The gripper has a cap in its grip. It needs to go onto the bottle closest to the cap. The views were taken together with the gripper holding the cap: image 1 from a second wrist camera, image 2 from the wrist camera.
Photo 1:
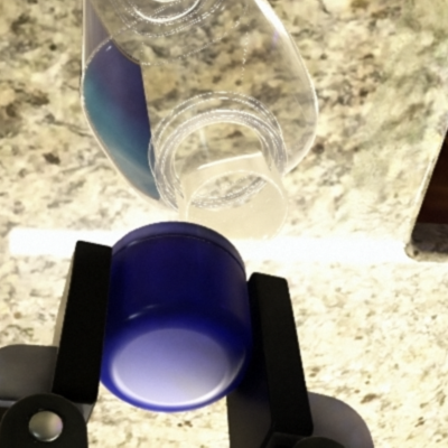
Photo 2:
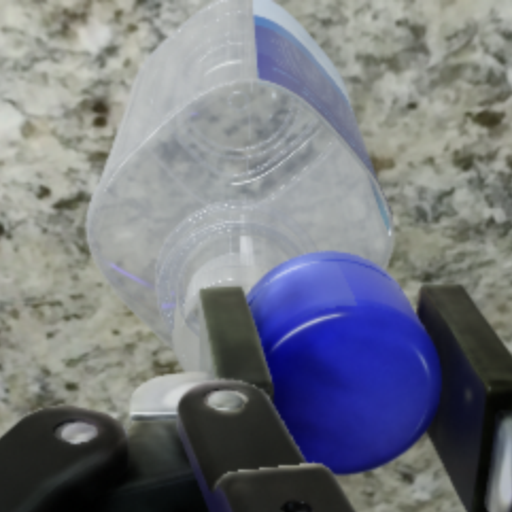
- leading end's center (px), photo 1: (172, 277)
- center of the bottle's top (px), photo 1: (235, 213)
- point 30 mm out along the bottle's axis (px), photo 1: (263, 306)
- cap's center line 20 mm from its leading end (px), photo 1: (172, 352)
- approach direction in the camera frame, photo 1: [-0.16, -0.49, 0.86]
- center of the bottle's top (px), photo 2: (239, 338)
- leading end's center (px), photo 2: (322, 334)
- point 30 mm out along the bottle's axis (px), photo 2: (239, 424)
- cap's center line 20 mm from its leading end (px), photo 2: (344, 388)
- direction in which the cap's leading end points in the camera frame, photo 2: [-0.04, -0.39, 0.92]
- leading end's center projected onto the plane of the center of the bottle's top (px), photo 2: (316, 298)
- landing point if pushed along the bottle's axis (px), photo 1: (166, 235)

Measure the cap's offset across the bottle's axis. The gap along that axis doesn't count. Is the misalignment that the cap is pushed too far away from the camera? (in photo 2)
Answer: No

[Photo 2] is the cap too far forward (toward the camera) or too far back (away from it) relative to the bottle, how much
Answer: too far forward, 7.2 mm

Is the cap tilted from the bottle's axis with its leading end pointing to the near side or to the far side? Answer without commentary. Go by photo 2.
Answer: far side

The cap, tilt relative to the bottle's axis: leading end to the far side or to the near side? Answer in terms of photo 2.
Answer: far side

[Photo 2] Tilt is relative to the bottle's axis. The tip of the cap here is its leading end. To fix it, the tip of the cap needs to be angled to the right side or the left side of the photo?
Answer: It needs to be angled to the right side.

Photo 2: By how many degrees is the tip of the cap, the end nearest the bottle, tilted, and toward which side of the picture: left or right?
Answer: 6° to the left

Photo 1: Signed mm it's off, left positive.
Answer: 16.4 mm
